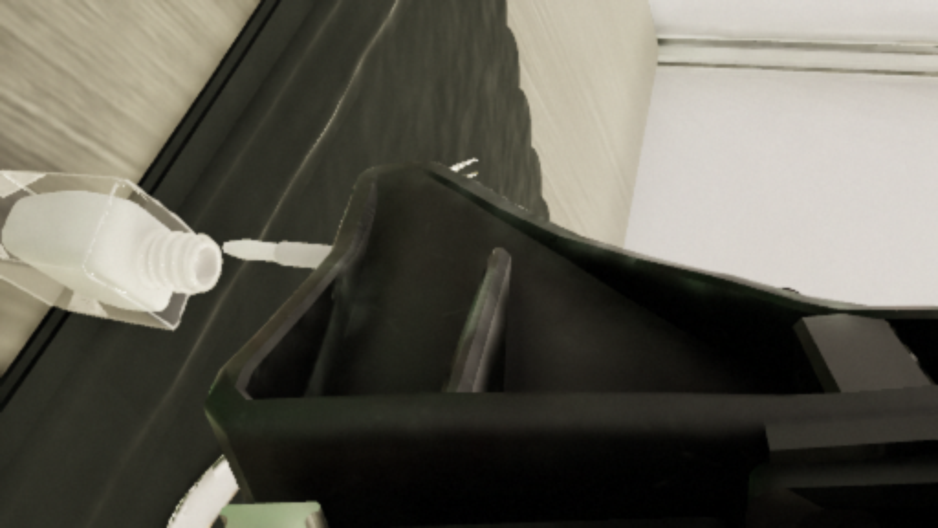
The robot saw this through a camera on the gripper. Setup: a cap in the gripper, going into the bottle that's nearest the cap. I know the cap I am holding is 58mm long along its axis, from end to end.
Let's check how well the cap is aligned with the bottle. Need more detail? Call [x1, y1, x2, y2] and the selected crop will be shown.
[160, 120, 380, 340]
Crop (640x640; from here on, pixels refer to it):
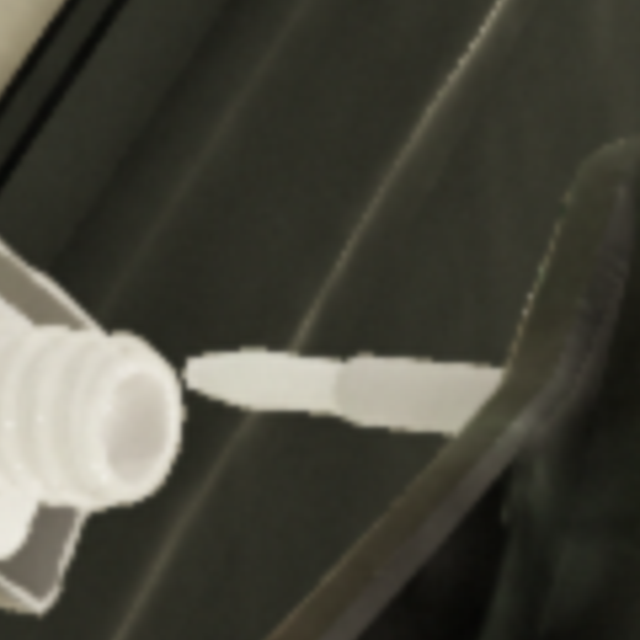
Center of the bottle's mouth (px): [139, 425]
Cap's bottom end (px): [195, 373]
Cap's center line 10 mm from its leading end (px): [328, 386]
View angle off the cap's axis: 55°
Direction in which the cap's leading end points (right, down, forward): [-0.93, -0.09, 0.35]
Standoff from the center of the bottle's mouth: 5.2 mm
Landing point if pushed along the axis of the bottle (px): [128, 365]
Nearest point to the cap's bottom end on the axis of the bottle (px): [205, 434]

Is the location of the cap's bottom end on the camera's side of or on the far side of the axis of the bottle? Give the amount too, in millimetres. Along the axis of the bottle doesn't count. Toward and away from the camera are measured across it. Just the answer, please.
2.0 mm to the camera's side

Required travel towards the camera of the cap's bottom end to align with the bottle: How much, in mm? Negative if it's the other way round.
-2.0

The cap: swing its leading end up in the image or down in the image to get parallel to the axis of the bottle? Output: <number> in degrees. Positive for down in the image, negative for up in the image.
-1

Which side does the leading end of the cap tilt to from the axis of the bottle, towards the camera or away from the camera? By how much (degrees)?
0°
